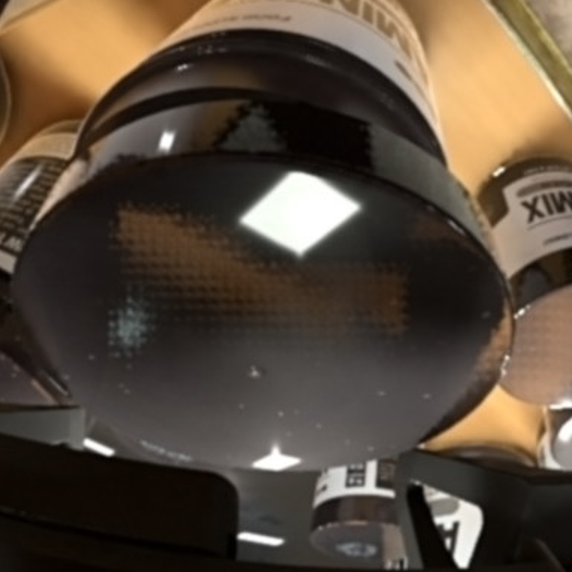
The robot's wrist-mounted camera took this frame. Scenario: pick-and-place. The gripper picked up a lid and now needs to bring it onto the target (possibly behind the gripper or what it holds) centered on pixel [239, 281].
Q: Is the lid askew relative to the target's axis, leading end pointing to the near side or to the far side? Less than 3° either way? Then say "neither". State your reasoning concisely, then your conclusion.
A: If it were straight, the lid would be seen about 46° from end-on
It's seen about 51° from end-on
Its back end leans 51 - 46 = 5° to the far side, so its leading end points to the near side
Final answer: Near side
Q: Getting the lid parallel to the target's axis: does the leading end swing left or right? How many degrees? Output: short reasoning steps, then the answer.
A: Leading end at [263, 310]
10 mm back along its center line: [259, 340]
If it were straight, that would be at [255, 338]
The difference has a component of 4.4 px right
At about 4.0 px/mm, that's 4.4 / 4.0 = 1.1 mm
Its back end leans asin(1.1 / 10) = 6° that way, so its leading end points left
Final answer: Right, 6°
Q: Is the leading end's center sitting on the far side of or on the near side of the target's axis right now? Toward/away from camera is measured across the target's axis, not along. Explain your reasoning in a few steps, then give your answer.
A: Leading end at [263, 310], target at [239, 281]
Gap along the axis ≈ 10.2 mm
Pushed straight on, it lands at [269, 284]
Its miss has a component of 5.6 px to the near side
Scale that way ≈ 2.62 px/mm
Offset = 5.6 / 2.62 = 2.1 mm
Final answer: Near side
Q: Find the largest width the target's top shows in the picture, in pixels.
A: 406 px
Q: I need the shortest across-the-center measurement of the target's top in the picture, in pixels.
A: 308 px
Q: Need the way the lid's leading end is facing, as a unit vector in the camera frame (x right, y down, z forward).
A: [0.07, -0.69, 0.72]
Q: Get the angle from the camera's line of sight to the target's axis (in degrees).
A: 44°
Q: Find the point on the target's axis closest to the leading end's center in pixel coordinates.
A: [231, 307]
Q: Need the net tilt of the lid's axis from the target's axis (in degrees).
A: 8°
